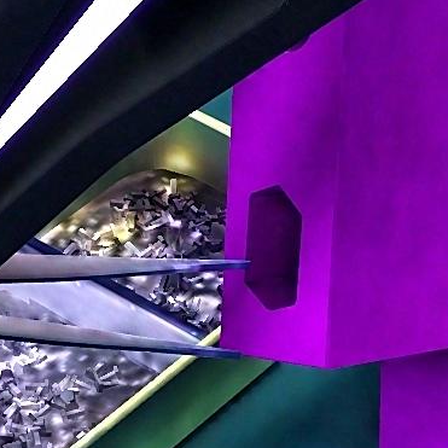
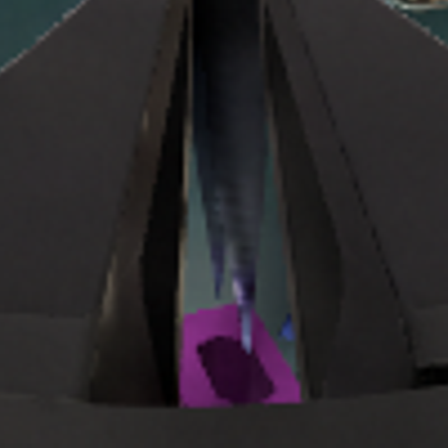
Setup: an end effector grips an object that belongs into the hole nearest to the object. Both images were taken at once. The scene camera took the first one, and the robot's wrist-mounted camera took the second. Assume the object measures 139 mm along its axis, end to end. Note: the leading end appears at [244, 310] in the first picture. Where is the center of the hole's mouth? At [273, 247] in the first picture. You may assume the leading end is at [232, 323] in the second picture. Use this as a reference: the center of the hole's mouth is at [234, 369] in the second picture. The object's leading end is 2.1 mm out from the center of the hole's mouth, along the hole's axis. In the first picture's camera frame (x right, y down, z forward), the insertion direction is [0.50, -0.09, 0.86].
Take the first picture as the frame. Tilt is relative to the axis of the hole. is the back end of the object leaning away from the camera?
no
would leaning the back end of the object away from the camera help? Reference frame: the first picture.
yes
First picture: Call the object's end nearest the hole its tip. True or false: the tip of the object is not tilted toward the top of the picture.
True
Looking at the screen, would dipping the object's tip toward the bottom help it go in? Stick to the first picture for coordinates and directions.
No
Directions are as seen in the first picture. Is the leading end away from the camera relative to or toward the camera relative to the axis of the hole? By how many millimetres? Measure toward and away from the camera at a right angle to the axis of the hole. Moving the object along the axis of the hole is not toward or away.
away, 5.0 mm
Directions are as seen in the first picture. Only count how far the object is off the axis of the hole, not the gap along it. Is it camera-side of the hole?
No.
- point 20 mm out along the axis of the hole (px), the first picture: [189, 256]
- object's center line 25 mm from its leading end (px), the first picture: [146, 304]
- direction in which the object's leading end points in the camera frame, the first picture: [0.44, 0.03, 0.90]
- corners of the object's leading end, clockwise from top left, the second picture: [215, 297], [220, 296], [251, 350], [245, 352]
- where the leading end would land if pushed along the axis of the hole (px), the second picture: [232, 330]
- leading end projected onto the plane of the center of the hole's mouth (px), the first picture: [252, 308]
